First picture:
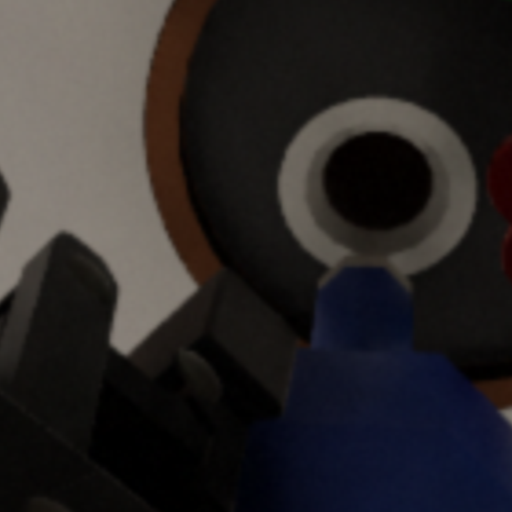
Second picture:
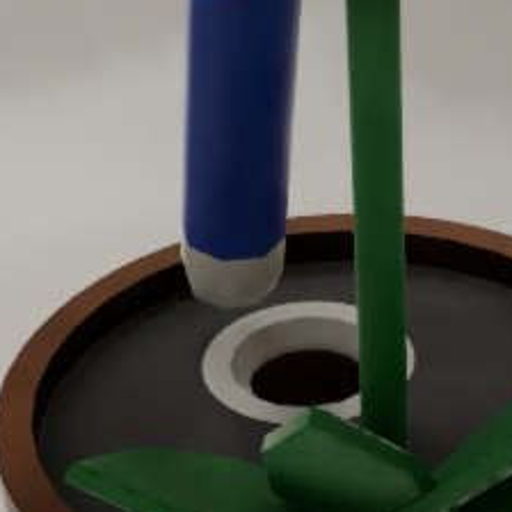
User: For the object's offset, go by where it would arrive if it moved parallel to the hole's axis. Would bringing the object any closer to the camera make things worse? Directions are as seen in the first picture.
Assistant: No

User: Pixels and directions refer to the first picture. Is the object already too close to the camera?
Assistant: No

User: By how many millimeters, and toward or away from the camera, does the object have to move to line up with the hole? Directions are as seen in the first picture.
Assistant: 9.7 mm toward the camera.

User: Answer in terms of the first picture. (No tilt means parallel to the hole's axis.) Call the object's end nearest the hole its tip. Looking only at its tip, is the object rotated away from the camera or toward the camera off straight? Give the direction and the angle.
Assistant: Away from the camera, 8°
